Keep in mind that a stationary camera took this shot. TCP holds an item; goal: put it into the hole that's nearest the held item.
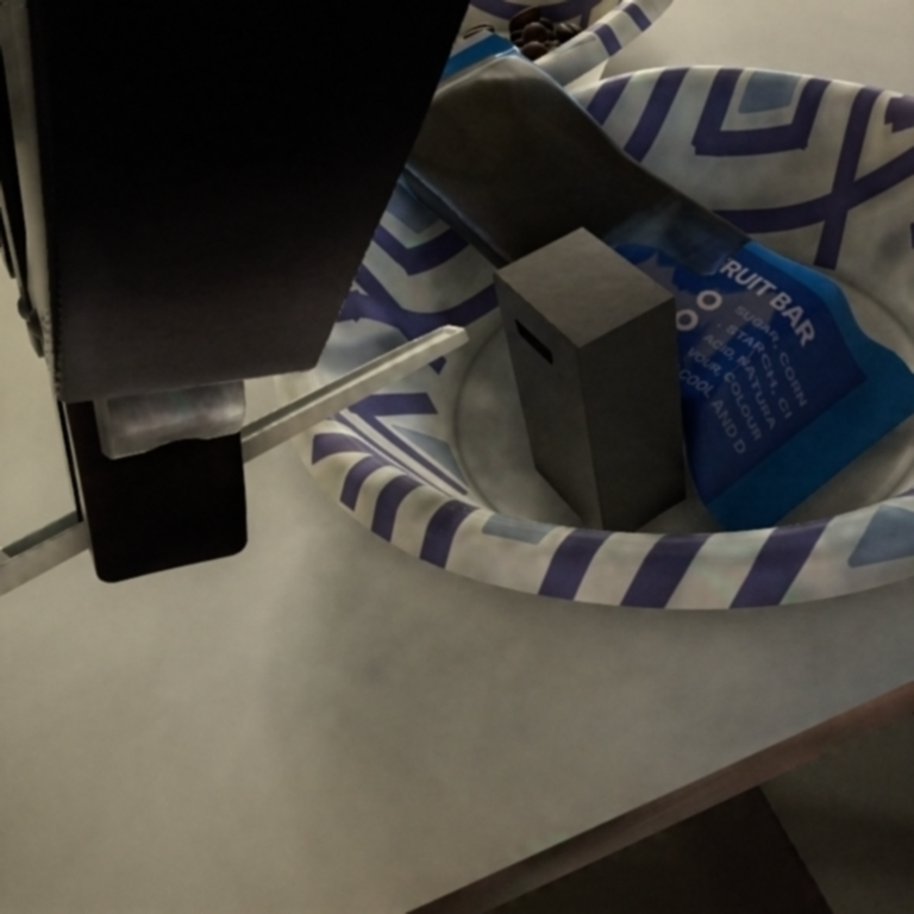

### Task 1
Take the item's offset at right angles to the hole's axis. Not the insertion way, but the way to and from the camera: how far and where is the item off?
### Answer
1.2 mm too close to the camera
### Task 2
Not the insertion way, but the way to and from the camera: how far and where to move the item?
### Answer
1.2 mm farther from the camera
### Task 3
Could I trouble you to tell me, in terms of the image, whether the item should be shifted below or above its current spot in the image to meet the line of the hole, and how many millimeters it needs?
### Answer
Below, 7.1 mm
